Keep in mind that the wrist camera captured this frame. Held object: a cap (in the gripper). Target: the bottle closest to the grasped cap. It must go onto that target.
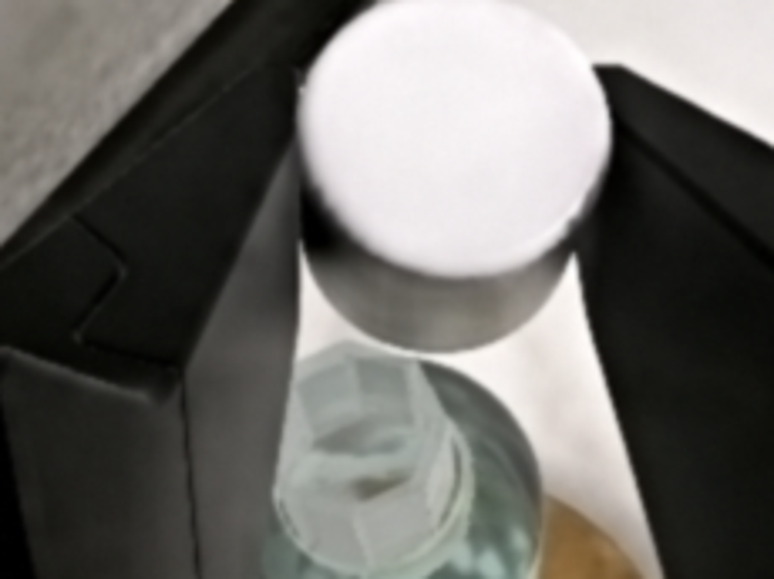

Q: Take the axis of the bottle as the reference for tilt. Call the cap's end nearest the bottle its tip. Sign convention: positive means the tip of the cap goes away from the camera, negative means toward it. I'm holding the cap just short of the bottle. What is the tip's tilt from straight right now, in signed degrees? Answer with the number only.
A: 11
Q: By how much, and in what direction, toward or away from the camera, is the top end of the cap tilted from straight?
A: 11° toward the camera
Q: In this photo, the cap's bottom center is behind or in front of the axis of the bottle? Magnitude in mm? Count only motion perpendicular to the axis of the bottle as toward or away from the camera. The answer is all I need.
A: 11 mm behind
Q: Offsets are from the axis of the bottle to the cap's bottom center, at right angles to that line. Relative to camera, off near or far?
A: Far
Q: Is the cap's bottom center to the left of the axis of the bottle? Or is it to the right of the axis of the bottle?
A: right
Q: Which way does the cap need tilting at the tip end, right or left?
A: Right
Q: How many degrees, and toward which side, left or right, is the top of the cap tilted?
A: 4 degrees, right
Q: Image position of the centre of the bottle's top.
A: [350, 427]
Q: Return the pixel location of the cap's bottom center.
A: [436, 223]
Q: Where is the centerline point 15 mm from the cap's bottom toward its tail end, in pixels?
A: [449, 155]
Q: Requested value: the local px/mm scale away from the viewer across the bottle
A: 10.1
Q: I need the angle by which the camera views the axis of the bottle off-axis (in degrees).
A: 21
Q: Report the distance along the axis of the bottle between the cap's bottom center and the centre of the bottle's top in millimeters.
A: 16 mm
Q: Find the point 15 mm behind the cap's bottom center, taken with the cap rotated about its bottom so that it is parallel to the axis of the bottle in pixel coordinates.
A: [427, 126]
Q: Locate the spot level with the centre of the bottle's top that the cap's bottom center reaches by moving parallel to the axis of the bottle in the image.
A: [444, 305]
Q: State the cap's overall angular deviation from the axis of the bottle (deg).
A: 11
